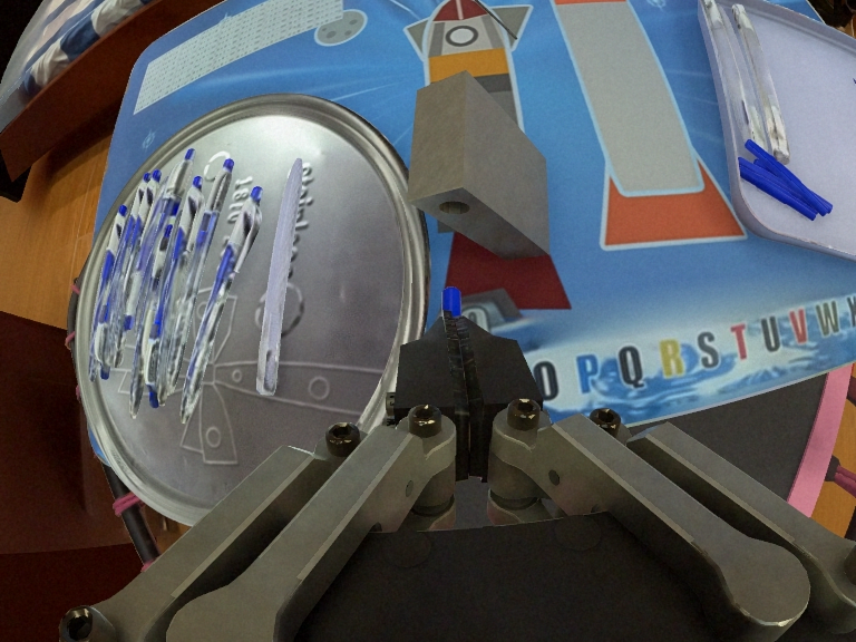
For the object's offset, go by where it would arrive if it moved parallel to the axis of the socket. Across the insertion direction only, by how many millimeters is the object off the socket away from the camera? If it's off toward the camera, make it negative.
+2.2 mm

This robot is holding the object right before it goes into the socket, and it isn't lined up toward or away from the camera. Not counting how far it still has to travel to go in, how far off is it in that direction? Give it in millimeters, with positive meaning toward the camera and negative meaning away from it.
-2.2 mm

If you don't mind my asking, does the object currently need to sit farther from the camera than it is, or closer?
closer

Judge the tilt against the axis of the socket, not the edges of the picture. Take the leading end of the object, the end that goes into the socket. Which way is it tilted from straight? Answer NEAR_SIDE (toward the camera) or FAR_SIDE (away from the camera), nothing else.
FAR_SIDE

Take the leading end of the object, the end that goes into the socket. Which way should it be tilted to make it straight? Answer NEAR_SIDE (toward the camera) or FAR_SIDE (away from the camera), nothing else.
NEAR_SIDE

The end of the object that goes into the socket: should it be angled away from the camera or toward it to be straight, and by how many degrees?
Toward the camera, 10°
